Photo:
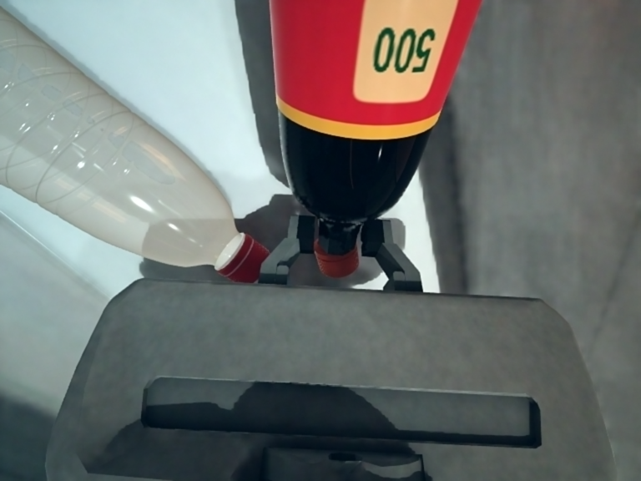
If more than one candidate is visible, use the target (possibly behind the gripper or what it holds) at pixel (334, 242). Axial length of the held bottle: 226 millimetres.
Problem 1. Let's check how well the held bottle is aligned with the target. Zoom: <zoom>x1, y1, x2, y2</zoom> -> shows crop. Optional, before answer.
<zoom>210, 60, 440, 290</zoom>
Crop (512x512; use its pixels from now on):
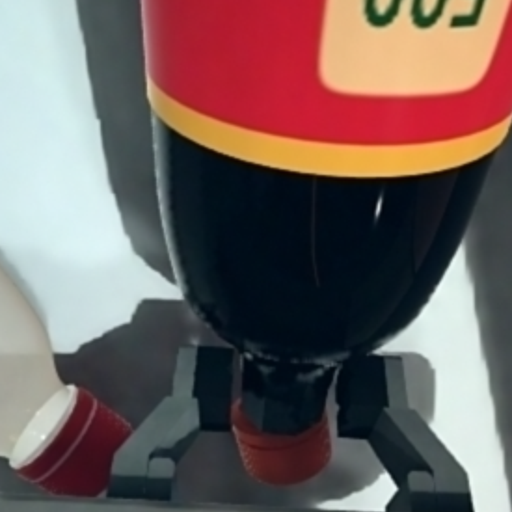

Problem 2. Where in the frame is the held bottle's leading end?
(282, 403)

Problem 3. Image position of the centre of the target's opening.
(277, 405)

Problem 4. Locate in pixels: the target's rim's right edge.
(317, 397)

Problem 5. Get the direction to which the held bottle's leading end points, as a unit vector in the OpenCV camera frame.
[-0.05, 0.67, 0.74]

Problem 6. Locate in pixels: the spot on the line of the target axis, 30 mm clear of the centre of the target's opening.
(258, 318)

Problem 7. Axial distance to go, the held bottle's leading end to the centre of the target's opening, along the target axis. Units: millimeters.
6.2 mm

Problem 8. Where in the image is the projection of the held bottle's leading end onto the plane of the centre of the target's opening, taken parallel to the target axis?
(285, 420)

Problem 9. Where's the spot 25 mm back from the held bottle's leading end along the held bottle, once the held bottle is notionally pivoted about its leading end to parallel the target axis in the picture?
(266, 327)

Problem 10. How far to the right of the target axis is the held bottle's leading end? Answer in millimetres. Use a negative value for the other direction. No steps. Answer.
1.5

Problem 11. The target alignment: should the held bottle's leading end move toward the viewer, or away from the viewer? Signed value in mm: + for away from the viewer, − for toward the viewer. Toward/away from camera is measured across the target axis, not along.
9.1

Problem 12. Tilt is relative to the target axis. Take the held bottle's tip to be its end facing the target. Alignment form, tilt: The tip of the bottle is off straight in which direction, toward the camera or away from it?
The tip is off straight by 16° away from the camera.

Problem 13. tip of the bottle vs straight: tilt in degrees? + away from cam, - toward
+16°

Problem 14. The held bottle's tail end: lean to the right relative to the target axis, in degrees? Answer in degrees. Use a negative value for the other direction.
13
